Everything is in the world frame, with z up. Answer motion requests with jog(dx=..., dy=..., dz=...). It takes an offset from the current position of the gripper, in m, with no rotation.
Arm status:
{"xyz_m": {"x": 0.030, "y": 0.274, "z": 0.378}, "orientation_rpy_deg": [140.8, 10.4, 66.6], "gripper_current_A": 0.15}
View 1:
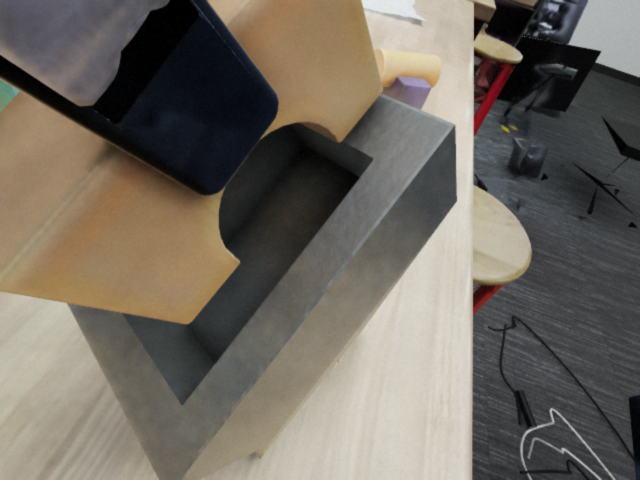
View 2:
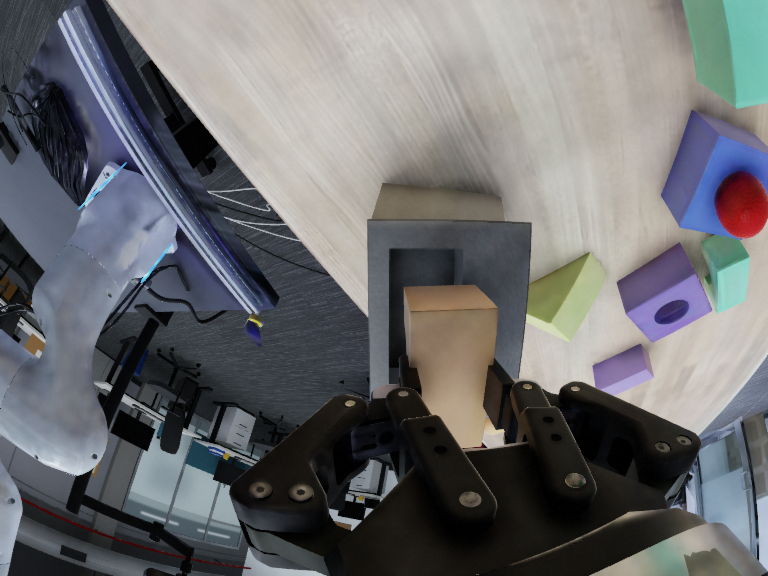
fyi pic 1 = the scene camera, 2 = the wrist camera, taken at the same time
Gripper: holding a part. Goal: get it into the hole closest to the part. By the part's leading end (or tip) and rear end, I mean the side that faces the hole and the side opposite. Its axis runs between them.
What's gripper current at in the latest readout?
0.15 A
